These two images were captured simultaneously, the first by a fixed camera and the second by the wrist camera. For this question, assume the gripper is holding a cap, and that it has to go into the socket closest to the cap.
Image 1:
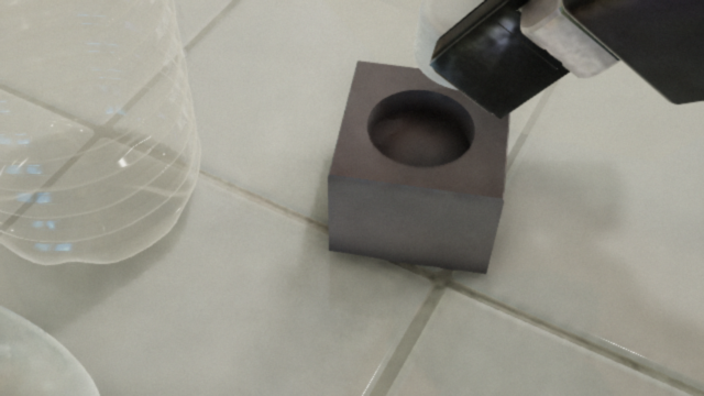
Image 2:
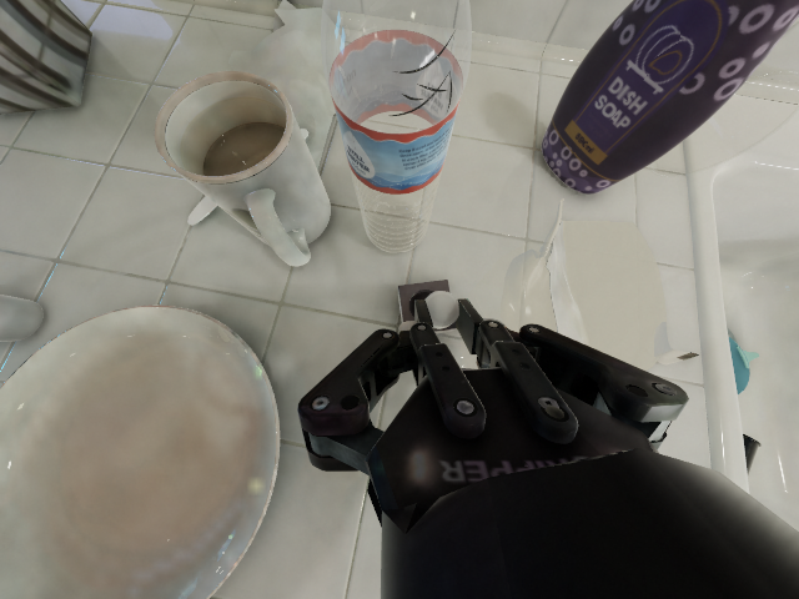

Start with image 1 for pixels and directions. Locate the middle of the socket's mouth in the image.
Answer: [420, 126]

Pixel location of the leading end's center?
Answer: [467, 55]

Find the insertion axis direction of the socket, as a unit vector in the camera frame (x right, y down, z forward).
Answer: [-0.01, 0.64, 0.77]

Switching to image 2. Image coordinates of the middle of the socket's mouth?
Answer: [425, 305]

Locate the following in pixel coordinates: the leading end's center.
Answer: [438, 311]

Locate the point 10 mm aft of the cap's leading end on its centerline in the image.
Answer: [441, 308]

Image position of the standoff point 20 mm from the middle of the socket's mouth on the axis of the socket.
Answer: [428, 300]

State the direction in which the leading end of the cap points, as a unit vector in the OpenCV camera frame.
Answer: [-0.03, 0.20, 0.98]

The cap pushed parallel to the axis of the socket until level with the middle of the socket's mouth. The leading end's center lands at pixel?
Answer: [434, 315]

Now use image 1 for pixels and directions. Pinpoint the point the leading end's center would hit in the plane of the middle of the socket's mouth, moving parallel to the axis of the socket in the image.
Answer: [458, 115]

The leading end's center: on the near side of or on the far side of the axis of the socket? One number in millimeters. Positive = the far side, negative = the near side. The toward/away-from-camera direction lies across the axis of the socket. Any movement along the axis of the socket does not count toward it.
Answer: 5.6

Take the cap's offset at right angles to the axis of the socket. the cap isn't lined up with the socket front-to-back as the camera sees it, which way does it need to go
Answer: forward, toward the camera

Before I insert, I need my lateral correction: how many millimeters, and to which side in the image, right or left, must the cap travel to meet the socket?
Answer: 9.0 mm, left

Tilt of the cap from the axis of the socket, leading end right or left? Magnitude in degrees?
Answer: 1.0 deg left

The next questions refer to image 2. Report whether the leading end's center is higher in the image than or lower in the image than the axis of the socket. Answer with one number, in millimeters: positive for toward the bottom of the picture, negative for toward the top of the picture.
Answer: 8.1
